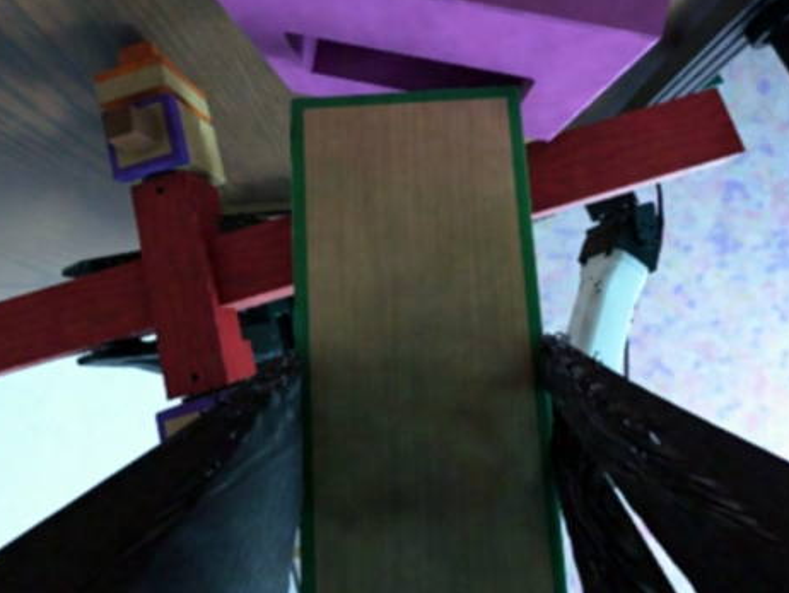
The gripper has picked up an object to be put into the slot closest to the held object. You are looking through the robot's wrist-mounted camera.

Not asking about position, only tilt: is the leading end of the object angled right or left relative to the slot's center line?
Left
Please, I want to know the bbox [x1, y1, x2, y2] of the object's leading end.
[288, 82, 519, 125]
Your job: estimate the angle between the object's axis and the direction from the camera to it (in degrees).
59 degrees
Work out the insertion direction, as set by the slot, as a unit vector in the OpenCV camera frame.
[0.20, -0.98, -0.04]
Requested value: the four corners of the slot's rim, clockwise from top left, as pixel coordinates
(281, 30), (537, 79), (515, 112), (307, 72)
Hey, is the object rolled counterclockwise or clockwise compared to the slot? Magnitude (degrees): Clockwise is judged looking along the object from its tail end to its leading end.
Clockwise, 1 degree
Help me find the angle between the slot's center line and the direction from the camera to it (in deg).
65 degrees
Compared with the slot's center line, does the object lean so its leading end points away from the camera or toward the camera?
Away
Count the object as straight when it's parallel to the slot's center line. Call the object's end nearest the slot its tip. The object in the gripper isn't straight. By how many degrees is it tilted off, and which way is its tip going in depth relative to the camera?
11°, tip away from the camera
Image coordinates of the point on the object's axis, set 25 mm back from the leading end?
(410, 187)
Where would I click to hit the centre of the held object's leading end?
(405, 105)
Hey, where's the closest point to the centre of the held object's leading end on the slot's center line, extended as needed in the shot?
(403, 106)
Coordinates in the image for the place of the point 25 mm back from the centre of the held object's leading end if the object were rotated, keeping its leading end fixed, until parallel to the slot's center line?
(388, 189)
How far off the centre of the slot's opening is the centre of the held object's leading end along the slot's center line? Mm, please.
9.1 mm
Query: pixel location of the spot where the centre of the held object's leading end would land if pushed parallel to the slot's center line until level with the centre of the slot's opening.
(411, 74)
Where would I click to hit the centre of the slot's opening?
(409, 75)
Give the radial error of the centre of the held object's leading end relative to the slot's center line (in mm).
0.6 mm
